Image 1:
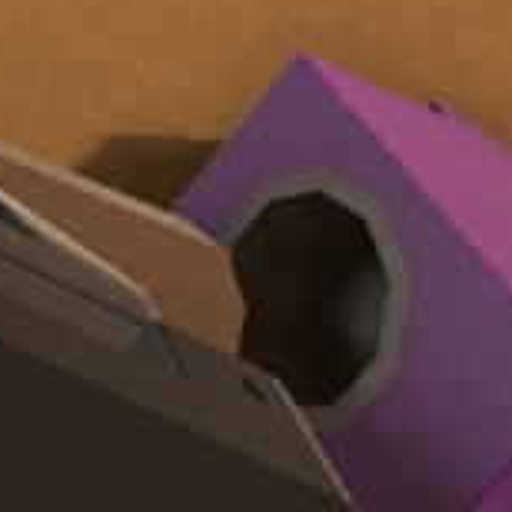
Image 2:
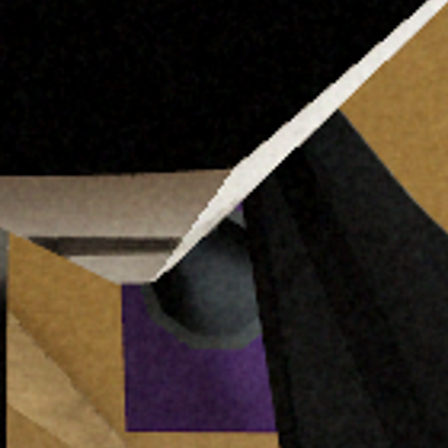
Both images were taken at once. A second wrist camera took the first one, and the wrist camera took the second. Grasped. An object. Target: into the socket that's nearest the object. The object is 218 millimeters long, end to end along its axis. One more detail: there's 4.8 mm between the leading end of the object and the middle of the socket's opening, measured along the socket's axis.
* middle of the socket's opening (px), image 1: [298, 295]
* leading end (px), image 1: [168, 315]
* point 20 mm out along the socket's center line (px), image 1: [207, 258]
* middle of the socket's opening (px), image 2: [208, 271]
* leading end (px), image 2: [130, 226]
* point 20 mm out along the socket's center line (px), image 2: [211, 259]
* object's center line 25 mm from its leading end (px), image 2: [129, 215]
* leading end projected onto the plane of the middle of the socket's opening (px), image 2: [132, 230]
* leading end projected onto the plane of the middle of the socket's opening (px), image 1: [188, 323]
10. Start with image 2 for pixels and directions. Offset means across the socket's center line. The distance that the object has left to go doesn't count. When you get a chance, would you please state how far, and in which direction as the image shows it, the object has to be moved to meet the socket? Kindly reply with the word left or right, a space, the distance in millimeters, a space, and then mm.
right 23 mm
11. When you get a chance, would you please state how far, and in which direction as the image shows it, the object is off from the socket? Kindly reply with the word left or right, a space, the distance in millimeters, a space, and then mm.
left 23 mm
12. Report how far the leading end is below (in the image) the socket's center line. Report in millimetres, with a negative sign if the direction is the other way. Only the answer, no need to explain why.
-14
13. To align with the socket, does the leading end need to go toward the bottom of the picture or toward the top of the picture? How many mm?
14 mm down
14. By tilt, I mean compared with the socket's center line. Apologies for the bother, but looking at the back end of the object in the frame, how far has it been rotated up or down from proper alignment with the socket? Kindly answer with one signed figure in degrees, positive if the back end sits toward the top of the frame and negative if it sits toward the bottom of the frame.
-7°
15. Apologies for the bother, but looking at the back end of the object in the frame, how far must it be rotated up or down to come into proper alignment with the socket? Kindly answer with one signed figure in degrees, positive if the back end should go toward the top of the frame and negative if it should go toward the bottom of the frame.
+7°
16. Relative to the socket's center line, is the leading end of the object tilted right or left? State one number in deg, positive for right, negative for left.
-4
